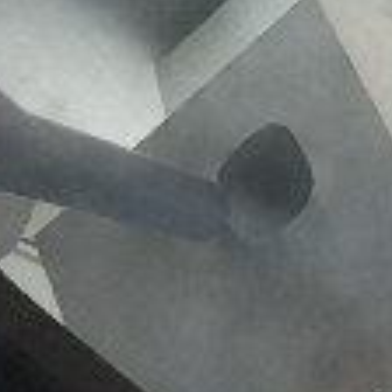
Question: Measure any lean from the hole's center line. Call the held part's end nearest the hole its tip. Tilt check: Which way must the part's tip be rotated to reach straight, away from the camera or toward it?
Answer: The tip must be rotated 2° away from the camera.

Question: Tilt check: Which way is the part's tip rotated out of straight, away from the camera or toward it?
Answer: The tip is rotated 2° toward the camera.

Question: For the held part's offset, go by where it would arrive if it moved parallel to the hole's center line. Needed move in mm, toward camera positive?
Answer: 4.0 mm

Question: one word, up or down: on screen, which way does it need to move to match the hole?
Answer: up
